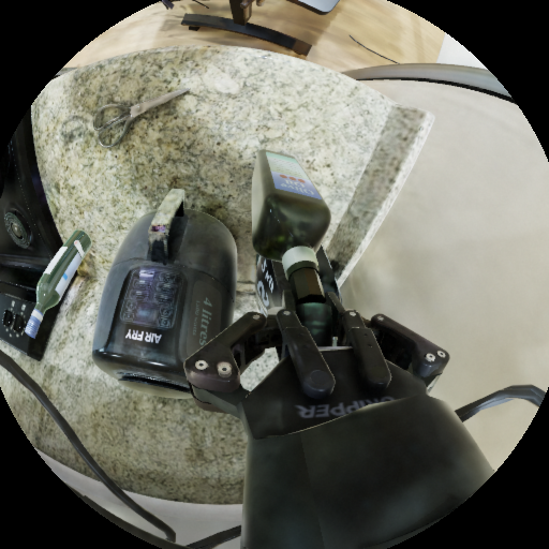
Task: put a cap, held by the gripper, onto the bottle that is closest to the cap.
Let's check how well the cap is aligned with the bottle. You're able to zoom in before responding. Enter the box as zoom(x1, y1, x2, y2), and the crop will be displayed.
zoom(240, 270, 350, 380)
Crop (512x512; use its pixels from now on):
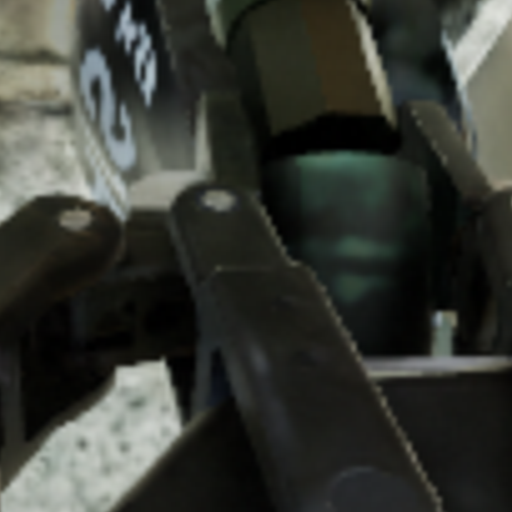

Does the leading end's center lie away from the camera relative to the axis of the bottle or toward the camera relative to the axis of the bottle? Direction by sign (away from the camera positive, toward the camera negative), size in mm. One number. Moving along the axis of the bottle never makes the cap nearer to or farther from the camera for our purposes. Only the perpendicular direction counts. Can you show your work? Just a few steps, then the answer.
Leading end at (333, 181), bottle at (329, 156)
Gap along the axis ≈ 4.8 mm
Pushed straight on, it lands at (327, 157)
Its miss has a component of 0.4 px away from the camera
Scale that way ≈ 3.18 px/mm
Offset = 0.4 / 3.18 = 0.1 mm
Answer: 0.1

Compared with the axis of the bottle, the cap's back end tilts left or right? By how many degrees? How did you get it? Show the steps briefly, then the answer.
Leading end at (333, 181)
20 mm back along its center line: (335, 303)
If it were straight, that would be at (359, 291)
The difference has a component of 26.3 px left
At about 6.49 px/mm, that's 26.3 / 6.49 = 4.1 mm
Its back end leans asin(4.1 / 20) = 12° that way, so its leading end points right
Answer: left, 12 deg

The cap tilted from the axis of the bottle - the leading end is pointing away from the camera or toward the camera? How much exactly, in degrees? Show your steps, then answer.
If it were straight, the cap would be seen about 60° from end-on
It's seen about 74° from end-on
Its back end leans 74 - 60 = 14° away from the camera, so its leading end points toward the camera
Answer: toward, 14 deg
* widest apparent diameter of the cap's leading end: 188 px
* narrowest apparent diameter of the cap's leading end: 53 px
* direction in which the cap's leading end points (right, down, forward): [0.04, -0.90, 0.44]
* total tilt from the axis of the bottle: 18 deg
